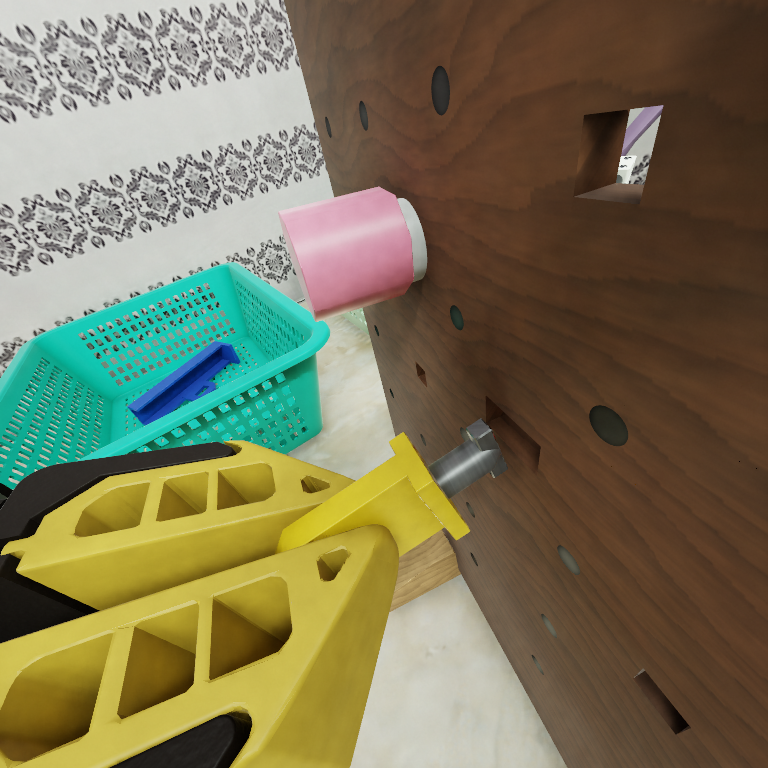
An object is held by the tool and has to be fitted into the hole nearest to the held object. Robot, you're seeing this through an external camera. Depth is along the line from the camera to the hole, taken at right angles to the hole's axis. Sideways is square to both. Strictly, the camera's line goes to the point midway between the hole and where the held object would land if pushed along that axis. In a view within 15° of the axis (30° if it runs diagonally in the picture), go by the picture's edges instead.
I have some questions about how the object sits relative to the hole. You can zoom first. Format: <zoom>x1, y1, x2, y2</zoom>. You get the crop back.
<zoom>320, 350, 590, 620</zoom>
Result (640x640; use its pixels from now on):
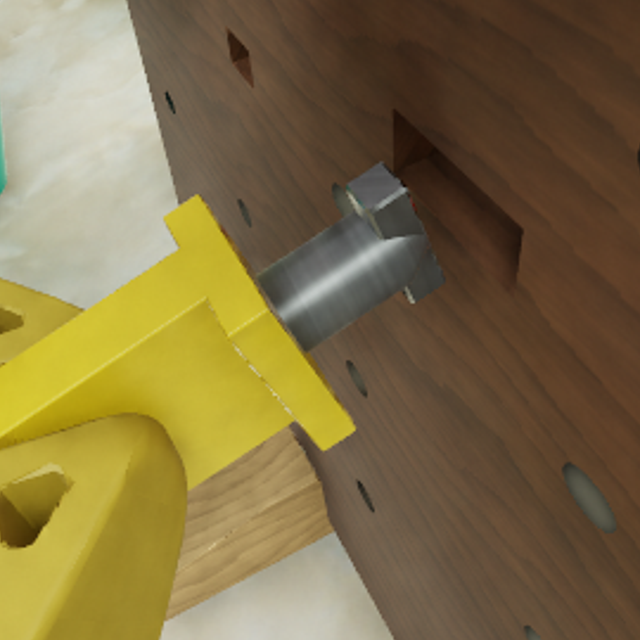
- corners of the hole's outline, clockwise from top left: [392, 106], [525, 230], [516, 298], [394, 170]
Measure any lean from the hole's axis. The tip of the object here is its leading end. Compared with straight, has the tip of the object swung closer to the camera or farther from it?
closer
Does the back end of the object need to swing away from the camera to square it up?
No
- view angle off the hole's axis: 64.9°
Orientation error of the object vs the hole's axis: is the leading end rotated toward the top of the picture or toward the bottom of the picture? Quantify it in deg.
8.8° up
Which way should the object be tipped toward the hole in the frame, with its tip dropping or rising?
dropping
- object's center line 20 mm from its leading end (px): [232, 345]
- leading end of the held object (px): [416, 223]
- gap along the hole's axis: 4.3 mm
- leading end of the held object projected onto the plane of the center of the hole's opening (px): [456, 205]
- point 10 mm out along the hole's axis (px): [356, 239]
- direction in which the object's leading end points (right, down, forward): [0.83, -0.55, 0.00]
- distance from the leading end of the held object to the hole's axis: 0.9 mm
